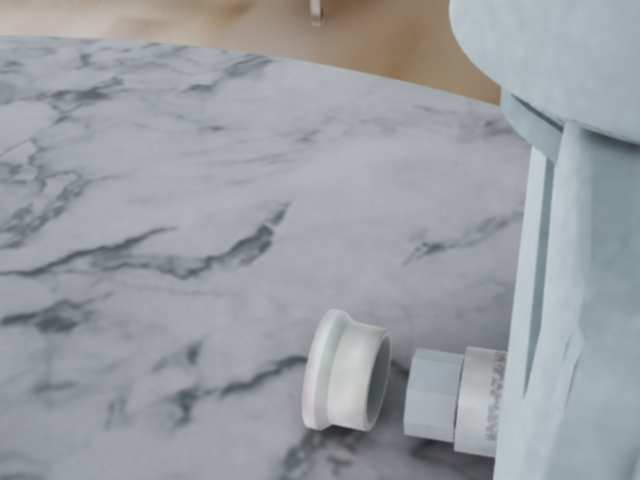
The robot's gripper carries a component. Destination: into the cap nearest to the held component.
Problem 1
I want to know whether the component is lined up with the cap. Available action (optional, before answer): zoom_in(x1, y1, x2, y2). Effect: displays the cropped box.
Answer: zoom_in(320, 250, 550, 480)
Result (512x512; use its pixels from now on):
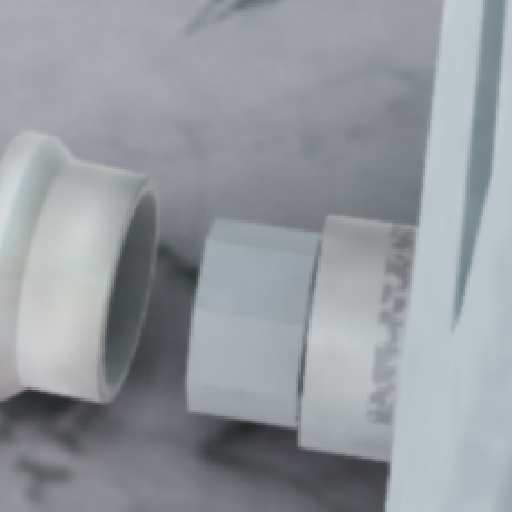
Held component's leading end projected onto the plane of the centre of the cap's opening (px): (130, 298)
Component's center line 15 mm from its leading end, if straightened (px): (320, 339)
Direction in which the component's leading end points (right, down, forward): [-0.97, -0.12, 0.20]
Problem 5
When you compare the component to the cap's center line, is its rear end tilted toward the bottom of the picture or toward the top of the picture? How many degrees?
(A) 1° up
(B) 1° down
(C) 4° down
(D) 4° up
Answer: D
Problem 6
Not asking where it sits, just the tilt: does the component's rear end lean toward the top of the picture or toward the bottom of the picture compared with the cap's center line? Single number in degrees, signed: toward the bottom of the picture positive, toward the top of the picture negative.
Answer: -4
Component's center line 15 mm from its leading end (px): (322, 331)
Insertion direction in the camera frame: [-0.95, -0.17, 0.26]
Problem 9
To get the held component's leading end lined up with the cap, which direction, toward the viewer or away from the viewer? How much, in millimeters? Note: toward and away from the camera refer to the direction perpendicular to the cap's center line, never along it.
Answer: 1 mm toward
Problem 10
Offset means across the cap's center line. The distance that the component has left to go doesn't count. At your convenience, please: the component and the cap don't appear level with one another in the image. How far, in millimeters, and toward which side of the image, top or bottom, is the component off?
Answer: Toward the bottom, 1 mm
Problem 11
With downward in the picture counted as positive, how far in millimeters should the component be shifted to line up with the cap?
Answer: -1 mm
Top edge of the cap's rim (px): (150, 189)
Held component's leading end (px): (201, 313)
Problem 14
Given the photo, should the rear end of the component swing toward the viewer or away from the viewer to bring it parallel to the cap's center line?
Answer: Toward
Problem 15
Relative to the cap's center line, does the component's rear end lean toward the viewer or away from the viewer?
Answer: Away
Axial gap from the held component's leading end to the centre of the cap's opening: 9 mm
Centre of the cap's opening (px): (130, 289)
